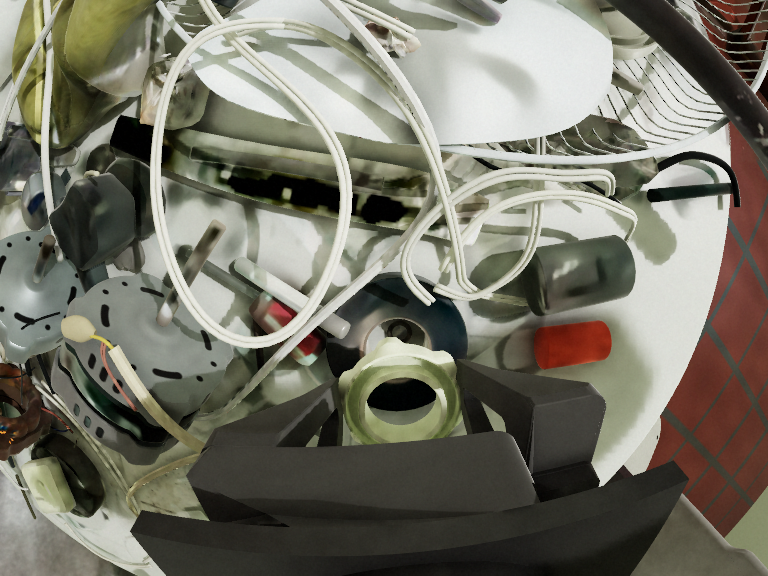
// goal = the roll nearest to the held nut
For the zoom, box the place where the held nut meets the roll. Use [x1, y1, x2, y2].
[260, 230, 530, 500]
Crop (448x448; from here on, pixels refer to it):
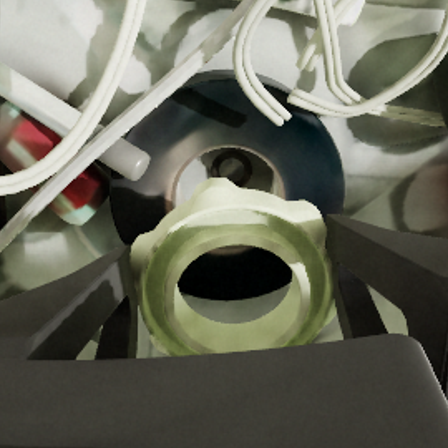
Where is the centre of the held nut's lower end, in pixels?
(234, 274)
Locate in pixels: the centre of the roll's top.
(228, 198)
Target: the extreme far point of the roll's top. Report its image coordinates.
(237, 302)
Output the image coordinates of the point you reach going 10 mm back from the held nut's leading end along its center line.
(236, 293)
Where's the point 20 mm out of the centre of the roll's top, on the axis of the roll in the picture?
(230, 222)
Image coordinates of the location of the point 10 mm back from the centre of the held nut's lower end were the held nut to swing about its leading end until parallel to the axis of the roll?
(236, 293)
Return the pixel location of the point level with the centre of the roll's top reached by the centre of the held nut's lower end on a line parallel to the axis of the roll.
(229, 213)
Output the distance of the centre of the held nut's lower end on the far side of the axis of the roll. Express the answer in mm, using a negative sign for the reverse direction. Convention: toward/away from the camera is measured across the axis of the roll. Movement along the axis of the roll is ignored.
5.3
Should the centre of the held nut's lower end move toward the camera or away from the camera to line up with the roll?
Toward
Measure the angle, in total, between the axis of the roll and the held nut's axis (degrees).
0
